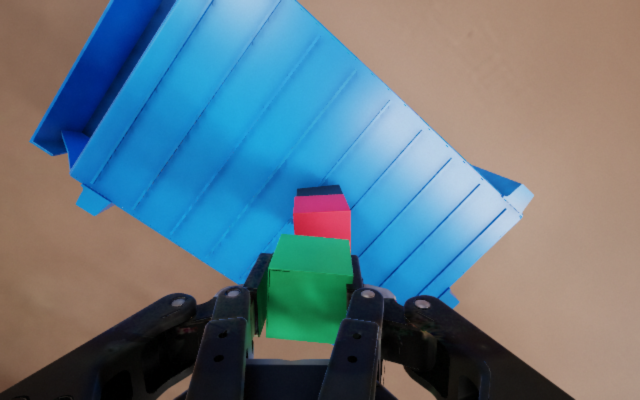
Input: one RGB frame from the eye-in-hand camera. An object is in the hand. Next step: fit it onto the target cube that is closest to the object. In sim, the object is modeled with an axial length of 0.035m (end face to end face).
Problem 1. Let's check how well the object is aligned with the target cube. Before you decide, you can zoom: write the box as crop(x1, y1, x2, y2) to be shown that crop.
crop(250, 170, 390, 310)
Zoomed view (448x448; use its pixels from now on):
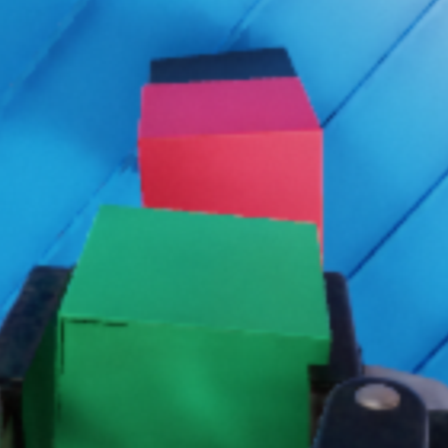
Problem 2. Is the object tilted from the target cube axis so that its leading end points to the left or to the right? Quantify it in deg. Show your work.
Leading end at [200, 308]
30 mm back along its center line: [187, 418]
If it were straight, that would be at [206, 418]
The difference has a component of 19.3 px to the left
At about 7.27 px/mm, that's 19.3 / 7.27 = 2.7 mm
Its back end leans asin(2.7 / 30) = 5° that way, so its leading end points to the right
Answer: 5 degrees right
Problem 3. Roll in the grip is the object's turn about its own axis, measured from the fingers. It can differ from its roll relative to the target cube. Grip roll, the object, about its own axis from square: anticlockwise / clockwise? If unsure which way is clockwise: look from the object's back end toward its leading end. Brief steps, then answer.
Across its leading end, its midline runs from [94, 299] to [305, 318]
Square in the fingers, that would run from [94, 310] to [306, 307]
So it's rolled about 7° clockwise
Answer: Clockwise
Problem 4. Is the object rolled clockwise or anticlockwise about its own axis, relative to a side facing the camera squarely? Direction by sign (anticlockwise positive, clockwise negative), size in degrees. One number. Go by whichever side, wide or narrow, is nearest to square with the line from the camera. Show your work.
Across its leading end, its midline runs from [94, 299] to [305, 318]
Square to the camera, that would run from [94, 296] to [305, 321]
So it's rolled about 2° anticlockwise
Answer: 2
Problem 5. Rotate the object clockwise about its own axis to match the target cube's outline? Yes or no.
No
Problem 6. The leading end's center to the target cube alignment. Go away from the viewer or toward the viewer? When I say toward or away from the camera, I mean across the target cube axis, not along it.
Toward
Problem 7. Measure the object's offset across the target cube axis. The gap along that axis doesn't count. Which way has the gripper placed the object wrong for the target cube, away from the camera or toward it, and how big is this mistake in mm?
Away from the camera, 1.5 mm.
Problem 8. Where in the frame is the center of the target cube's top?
[233, 218]
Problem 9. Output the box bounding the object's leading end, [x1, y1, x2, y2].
[90, 202, 317, 409]
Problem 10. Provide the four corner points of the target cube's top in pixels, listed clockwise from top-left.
[136, 138], [323, 127], [325, 294], [148, 305]
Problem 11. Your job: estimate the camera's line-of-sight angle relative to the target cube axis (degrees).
25
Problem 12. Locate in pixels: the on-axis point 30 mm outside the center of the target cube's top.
[244, 293]
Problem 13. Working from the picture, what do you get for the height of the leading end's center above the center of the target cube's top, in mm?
30.7
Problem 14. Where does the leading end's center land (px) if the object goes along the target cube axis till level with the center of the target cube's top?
[195, 229]
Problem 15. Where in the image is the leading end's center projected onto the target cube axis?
[245, 295]
